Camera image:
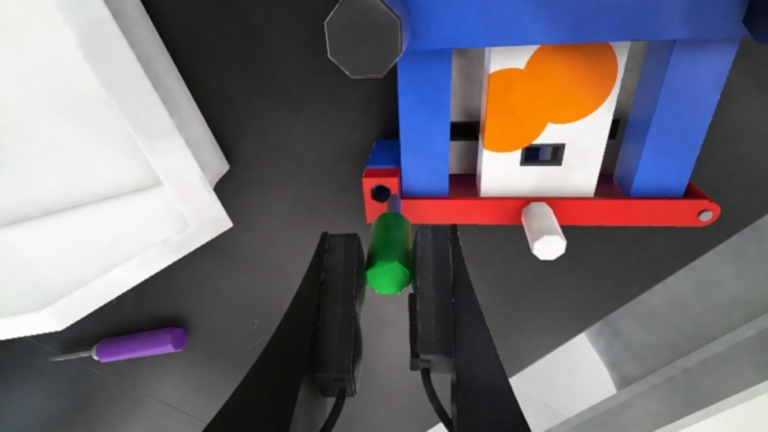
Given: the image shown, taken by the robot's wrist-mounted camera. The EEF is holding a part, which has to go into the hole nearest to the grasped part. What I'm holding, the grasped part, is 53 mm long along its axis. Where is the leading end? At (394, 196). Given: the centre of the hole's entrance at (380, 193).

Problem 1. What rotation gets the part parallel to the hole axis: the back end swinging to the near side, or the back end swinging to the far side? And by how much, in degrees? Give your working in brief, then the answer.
If it were straight, the part would be seen about 29° from end-on
It's seen about 29° from end-on
Its back end leans 29 - 29 = 0°
So: 0 degrees
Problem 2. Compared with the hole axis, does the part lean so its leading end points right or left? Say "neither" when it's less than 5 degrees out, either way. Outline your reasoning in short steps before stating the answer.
Leading end at (394, 196)
50 mm back along its center line: (388, 272)
If it were straight, that would be at (378, 272)
The difference has a component of 9.2 px right
At about 3.16 px/mm, that's 9.2 / 3.16 = 2.9 mm
Its back end leans asin(2.9 / 50) = 3° that way, so its leading end points left
So: neither
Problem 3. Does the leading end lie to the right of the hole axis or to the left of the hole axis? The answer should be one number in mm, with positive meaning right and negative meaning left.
6.1
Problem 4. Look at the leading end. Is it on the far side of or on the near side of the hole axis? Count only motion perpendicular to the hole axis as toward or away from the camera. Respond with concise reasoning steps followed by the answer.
Leading end at (394, 196), hole at (380, 193)
Gap along the axis ≈ 9.7 mm
Pushed straight in, it lands at (397, 185)
Its miss has a component of 11.4 px to the near side
Scale that way ≈ 1.97 px/mm
Offset = 11.4 / 1.97 = 5.8 mm
So: Near side
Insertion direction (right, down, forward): [0.12, -0.52, 0.84]
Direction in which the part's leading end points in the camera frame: [0.06, -0.53, 0.85]
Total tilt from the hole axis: 3 degrees
